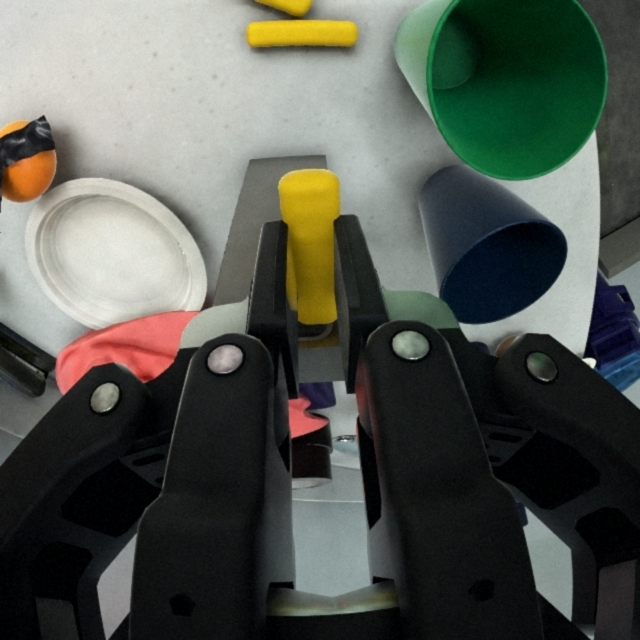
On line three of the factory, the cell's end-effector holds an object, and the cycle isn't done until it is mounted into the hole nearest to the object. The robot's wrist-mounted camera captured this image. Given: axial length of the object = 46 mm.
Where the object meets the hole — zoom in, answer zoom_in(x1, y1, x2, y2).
zoom_in(190, 160, 430, 400)
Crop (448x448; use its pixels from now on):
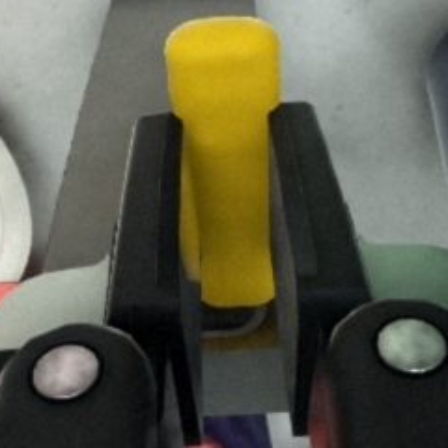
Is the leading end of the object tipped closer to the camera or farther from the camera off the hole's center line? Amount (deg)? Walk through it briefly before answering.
Leading end at [238, 294]
30 mm back along its center line: [228, 133]
If it were straight, that would be at [234, 147]
The difference has a component of 15.4 px farther from the camera
At about 4.74 px/mm, that's 15.4 / 4.74 = 3.2 mm
Its back end leans asin(3.2 / 30) = 6° that way, so its leading end points closer to the camera
Final answer: 6° closer
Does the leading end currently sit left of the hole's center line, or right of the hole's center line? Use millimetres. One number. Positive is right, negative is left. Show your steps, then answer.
Leading end at [238, 294], hole at [209, 302]
Gap along the axis ≈ 1.2 mm
Pushed straight in, it lands at [238, 298]
Its miss has a component of 30.0 px right
Scale that way ≈ 6.12 px/mm
Offset = 30.0 / 6.12 = 4.9 mm
Final answer: 4.9
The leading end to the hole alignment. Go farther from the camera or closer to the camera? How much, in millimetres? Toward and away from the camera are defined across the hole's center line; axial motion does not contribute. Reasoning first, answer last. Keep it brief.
Leading end at [238, 294], hole at [209, 302]
Gap along the axis ≈ 1.2 mm
Pushed straight in, it lands at [238, 298]
Its miss has a component of 2.0 px farther from the camera
Scale that way ≈ 4.86 px/mm
Offset = 2.0 / 4.86 = 0.4 mm
Final answer: 0.4 mm closer
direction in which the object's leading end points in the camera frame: [0.04, 0.69, 0.72]
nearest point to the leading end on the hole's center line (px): [208, 297]
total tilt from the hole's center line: 6°
